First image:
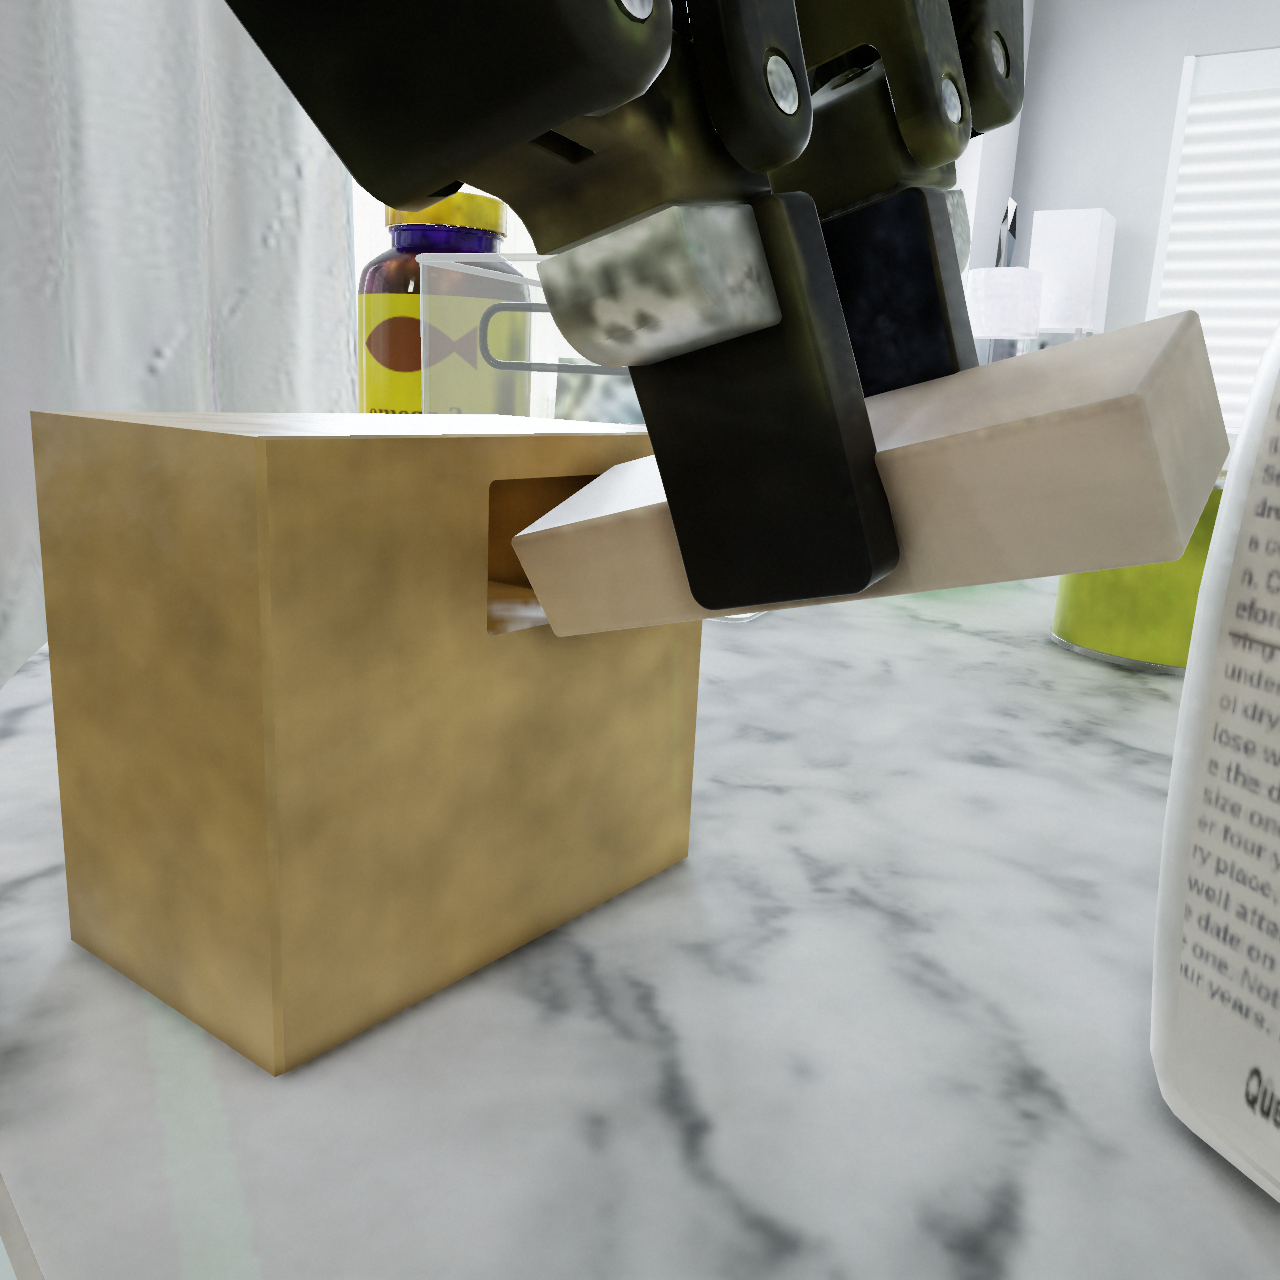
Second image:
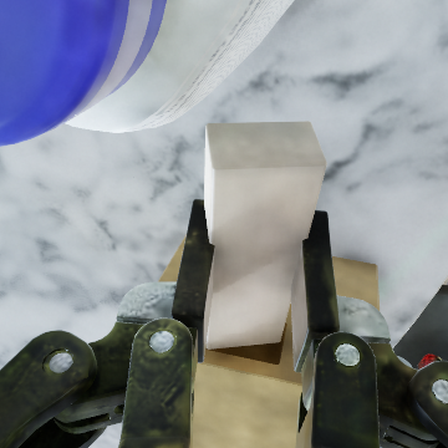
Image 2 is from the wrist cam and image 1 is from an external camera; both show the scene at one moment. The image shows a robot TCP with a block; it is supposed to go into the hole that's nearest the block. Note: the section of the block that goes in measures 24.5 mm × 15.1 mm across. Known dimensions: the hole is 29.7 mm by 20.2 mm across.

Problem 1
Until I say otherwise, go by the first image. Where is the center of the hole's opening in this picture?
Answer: [564, 549]

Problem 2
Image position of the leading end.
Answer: [584, 548]

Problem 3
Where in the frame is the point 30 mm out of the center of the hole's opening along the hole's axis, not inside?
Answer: [748, 580]

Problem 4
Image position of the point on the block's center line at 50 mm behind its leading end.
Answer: [919, 481]

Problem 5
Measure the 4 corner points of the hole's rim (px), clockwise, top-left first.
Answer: [489, 480], [632, 472], [626, 607], [486, 636]

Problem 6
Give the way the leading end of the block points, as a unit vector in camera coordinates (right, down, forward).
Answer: [-0.75, 0.09, 0.66]

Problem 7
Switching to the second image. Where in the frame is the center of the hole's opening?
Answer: [240, 334]

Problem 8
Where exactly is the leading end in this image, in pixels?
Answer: [240, 327]

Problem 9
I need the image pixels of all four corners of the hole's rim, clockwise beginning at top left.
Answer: [206, 306], [287, 322], [279, 365], [189, 346]

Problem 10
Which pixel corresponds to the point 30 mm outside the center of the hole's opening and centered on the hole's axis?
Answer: [248, 262]

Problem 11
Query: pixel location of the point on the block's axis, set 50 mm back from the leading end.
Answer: [254, 226]

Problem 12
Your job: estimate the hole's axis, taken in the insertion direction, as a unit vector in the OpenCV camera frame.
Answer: [-0.10, 0.85, 0.52]

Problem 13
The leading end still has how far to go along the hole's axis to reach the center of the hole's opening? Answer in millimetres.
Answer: 3.6 mm

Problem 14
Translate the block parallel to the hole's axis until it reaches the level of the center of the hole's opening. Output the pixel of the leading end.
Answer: [239, 335]

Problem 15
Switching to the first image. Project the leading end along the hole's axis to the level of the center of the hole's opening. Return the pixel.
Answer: [564, 545]

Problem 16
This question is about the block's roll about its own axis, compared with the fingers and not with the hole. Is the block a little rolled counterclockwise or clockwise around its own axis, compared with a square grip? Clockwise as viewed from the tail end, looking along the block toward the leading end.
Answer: Counterclockwise

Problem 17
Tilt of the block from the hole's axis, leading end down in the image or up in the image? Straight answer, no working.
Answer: Down

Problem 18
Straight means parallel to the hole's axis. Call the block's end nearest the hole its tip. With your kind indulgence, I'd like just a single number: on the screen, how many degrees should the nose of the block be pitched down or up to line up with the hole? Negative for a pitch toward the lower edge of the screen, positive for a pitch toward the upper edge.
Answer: +15°

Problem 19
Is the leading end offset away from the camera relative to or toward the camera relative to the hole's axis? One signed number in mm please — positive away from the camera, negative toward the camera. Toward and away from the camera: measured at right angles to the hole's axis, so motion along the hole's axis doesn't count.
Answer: 0.0

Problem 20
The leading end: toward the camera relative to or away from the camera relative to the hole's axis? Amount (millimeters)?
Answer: 0.0 mm

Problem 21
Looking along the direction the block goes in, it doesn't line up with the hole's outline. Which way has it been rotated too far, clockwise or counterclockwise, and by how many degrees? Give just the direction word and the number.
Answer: counterclockwise 21

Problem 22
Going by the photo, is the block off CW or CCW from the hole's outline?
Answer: It's off 21° CCW.

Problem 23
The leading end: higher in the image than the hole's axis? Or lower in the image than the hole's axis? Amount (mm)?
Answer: Higher, 0.6 mm

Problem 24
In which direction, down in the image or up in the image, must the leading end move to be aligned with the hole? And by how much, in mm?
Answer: Down, 0.6 mm

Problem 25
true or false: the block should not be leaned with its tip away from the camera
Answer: true

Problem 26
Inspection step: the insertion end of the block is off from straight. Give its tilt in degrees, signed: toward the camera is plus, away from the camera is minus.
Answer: -6°
